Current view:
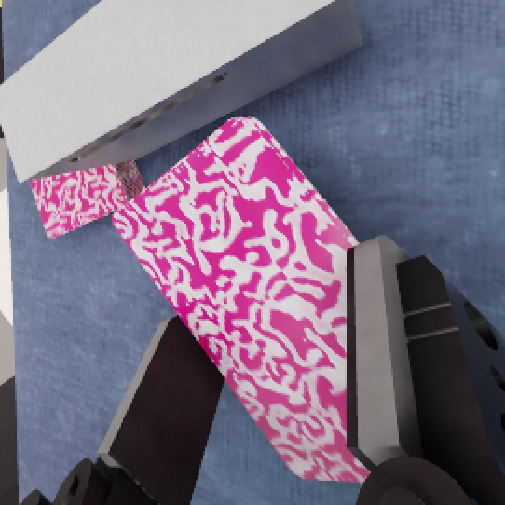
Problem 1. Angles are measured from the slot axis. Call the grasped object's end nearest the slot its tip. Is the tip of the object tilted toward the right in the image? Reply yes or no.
no

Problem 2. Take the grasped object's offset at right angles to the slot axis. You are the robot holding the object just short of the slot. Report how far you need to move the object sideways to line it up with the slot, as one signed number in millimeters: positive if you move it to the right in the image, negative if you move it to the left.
-1.9 mm

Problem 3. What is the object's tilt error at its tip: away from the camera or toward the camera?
The tip is off by 4° toward the camera.

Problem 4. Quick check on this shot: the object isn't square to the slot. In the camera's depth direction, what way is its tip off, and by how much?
Toward the camera, 4°

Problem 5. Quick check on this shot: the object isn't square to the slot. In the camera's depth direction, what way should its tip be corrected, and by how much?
Away from the camera, 4°
